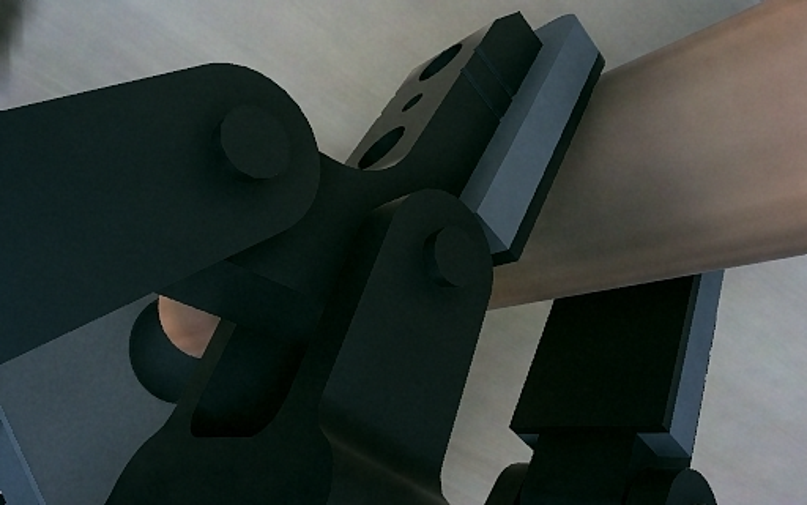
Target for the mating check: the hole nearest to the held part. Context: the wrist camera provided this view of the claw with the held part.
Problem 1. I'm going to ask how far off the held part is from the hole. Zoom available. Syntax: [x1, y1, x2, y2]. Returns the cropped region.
[40, 140, 370, 470]
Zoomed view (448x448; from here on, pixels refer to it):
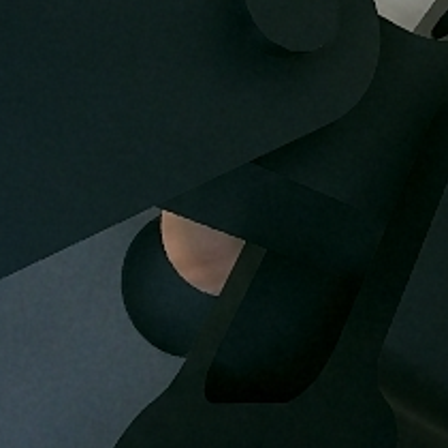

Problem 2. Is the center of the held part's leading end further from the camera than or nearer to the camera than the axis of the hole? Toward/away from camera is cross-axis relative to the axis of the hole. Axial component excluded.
further

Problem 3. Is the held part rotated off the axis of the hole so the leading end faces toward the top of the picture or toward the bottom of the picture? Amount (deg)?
0 degrees

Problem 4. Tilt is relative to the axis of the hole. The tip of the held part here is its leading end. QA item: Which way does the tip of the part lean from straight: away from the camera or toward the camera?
The tip leans 6° away from the camera.

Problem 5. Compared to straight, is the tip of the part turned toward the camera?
No

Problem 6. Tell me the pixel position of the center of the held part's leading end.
[225, 228]

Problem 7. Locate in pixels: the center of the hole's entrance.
[194, 281]

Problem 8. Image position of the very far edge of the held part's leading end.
[283, 213]

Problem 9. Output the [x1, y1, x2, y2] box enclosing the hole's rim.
[120, 207, 260, 358]

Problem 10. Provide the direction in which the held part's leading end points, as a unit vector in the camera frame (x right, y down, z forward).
[-0.64, 0.19, 0.74]

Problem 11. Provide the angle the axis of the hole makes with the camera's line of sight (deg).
29 degrees

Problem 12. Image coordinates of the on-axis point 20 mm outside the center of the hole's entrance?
[245, 268]

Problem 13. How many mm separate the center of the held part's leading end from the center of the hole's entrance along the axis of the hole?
14 mm

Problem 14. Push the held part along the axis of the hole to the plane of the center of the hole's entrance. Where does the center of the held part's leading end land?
[190, 239]
